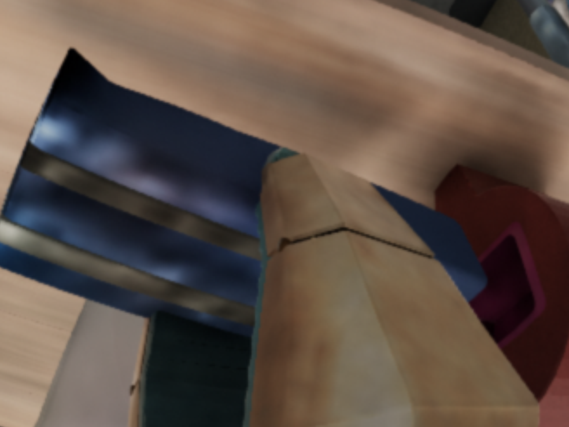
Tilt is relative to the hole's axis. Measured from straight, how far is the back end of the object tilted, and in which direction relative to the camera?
13°, toward the camera
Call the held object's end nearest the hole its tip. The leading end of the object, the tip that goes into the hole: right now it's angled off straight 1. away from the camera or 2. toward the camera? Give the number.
1
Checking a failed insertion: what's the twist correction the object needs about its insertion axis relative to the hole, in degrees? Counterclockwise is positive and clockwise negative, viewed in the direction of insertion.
-9°
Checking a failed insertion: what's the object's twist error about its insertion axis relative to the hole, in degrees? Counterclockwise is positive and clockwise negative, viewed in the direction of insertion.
9°
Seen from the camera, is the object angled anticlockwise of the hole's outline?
Yes
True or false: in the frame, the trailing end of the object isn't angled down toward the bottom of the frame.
True
